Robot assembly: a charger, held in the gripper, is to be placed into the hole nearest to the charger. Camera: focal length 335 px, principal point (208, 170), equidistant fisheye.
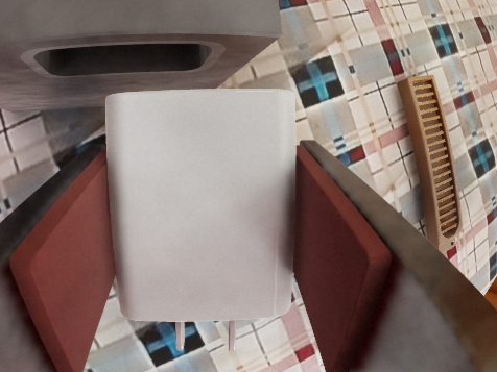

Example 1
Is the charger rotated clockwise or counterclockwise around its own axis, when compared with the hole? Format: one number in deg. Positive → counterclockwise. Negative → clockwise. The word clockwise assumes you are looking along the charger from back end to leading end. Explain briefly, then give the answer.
Across its leading end, its midline runs from (113, 99) to (287, 95)
Matched to the hole, that would run from (110, 97) to (281, 97)
So it's rolled about 11° counterclockwise
=> +11
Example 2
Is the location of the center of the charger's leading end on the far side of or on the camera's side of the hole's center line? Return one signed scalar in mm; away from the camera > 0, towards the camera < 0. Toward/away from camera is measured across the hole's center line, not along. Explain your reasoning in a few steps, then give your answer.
Leading end at (200, 95), hole at (123, 60)
Gap along the axis ≈ 10.0 mm
Pushed straight in, it lands at (198, 50)
Its miss has a component of 6.8 px towards the camera
Scale that way ≈ 1.29 px/mm
Offset = 6.8 / 1.29 = 5.3 mm
=> -5.3
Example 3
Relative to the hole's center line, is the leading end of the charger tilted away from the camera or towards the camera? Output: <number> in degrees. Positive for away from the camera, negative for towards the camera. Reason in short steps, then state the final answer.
Leading end at (200, 95)
50 mm back along its center line: (205, 313)
If it were straight, that would be at (211, 317)
The difference has a component of 4.2 px away from the camera
At about 1.99 px/mm, that's 4.2 / 1.99 = 2.1 mm
Its back end leans asin(2.1 / 50) = 2° that way, so its leading end points towards the camera
=> -2
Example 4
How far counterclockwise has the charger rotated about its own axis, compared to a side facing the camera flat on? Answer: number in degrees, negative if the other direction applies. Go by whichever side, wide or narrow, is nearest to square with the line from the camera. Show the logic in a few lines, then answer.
Across its leading end, its midline runs from (113, 99) to (287, 95)
Square to the camera, that would run from (113, 99) to (287, 95)
So it's rolled about 0°
=> 0
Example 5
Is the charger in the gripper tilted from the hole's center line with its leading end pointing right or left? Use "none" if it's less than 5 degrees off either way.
none
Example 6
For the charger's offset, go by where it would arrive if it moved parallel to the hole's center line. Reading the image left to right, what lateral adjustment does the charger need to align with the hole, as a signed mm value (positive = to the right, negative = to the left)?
-16.6 mm
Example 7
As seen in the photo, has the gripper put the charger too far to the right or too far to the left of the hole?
It has put it too far to the right.
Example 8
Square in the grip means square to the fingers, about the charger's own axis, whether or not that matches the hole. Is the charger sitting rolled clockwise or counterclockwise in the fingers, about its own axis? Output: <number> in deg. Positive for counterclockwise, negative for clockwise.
-1
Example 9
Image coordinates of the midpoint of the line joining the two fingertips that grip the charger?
(203, 195)
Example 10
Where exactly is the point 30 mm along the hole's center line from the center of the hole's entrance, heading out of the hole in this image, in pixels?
(128, 191)
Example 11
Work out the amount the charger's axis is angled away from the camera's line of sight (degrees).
83
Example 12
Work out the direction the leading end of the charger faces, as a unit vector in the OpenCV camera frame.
[-0.02, -1.00, -0.10]
